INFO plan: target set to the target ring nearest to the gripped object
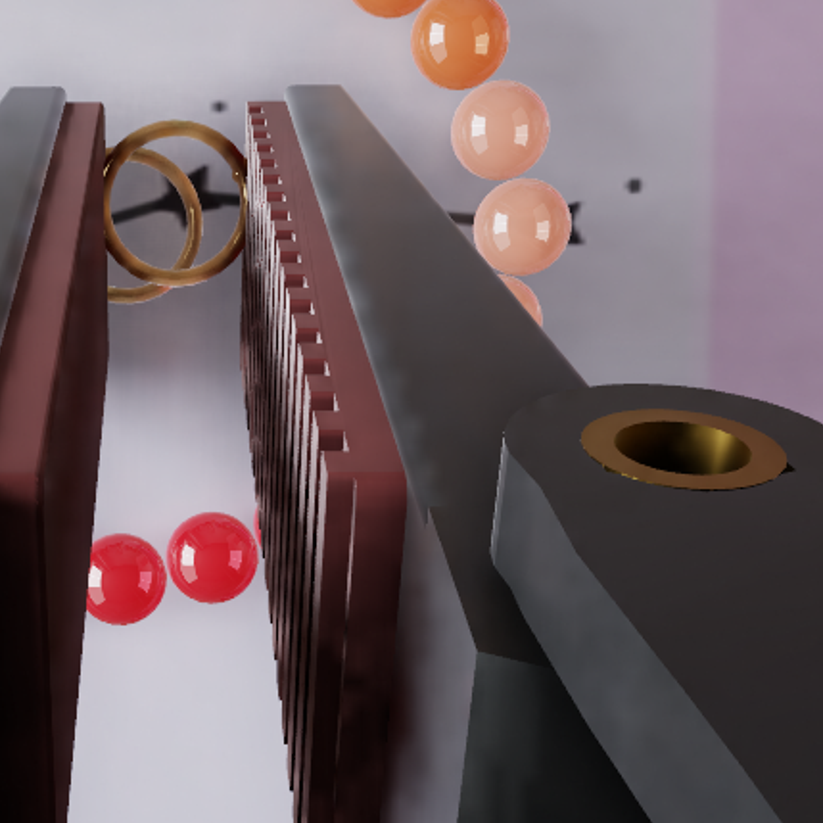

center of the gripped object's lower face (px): (179, 202)
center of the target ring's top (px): (123, 220)
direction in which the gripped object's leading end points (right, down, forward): [0.02, -0.24, 0.97]
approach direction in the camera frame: [-0.07, -0.19, 0.98]

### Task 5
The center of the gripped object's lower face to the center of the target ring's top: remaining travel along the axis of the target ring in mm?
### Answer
Hard to tell when looking along the axis: probably 0 to 11 mm. A side view would settle it.
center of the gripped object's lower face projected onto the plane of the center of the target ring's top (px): (174, 204)

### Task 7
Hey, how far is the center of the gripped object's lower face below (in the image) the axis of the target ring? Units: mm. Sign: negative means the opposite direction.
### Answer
-1.2

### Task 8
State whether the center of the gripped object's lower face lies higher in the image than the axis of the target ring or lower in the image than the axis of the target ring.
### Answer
higher

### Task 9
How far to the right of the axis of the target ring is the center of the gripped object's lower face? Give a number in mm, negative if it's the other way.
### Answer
+4.1
